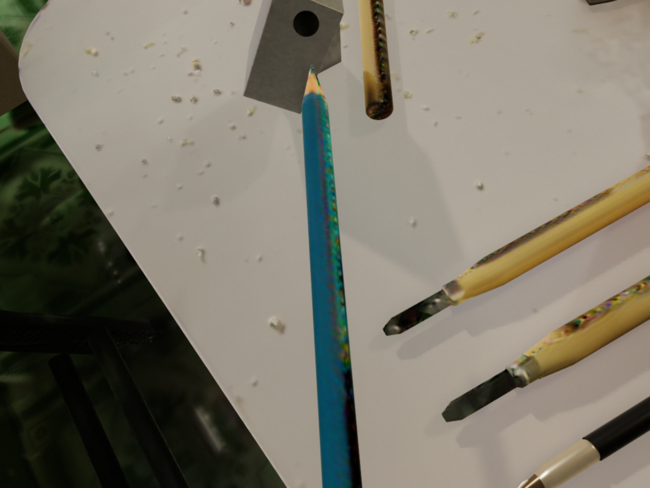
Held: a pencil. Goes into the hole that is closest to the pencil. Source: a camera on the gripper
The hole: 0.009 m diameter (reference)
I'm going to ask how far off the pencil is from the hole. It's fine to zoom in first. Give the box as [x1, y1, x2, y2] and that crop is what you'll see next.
[220, 0, 410, 190]
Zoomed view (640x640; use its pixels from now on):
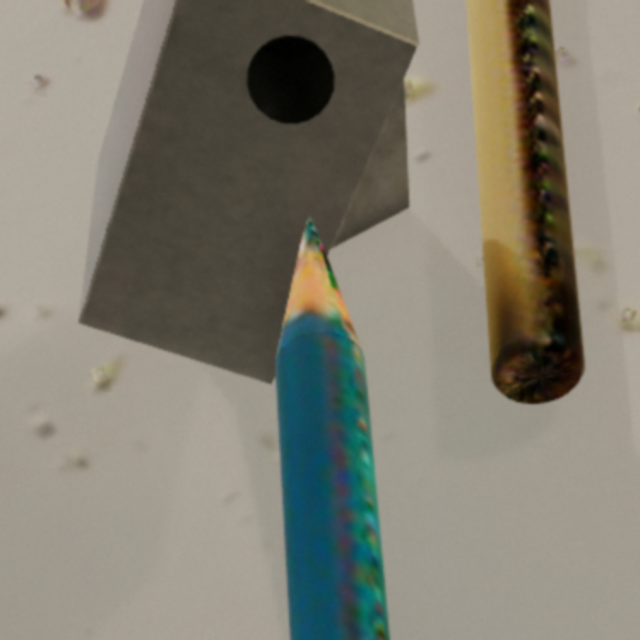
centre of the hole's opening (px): (290, 80)
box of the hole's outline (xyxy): [247, 36, 334, 123]

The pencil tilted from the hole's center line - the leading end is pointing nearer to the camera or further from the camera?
nearer

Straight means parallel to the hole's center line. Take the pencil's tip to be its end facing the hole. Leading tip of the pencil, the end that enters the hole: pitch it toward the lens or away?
Away
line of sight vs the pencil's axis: 42°
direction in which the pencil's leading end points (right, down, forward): [-0.07, -0.90, 0.43]
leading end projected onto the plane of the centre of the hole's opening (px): (301, 51)
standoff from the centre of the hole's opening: 31.2 mm
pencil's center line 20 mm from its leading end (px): (321, 390)
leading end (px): (309, 216)

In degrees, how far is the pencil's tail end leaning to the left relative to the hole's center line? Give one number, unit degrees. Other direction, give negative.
-1

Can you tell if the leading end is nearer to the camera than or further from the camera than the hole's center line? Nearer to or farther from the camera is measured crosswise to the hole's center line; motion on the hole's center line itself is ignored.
nearer

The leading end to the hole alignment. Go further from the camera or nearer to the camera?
further

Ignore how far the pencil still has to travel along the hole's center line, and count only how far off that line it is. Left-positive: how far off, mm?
-1.2 mm

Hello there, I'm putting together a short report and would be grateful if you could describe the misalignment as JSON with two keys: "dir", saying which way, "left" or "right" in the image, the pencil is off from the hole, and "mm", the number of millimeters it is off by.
{"dir": "right", "mm": 1.2}
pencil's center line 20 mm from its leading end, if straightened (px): (315, 350)
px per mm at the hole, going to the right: 9.7
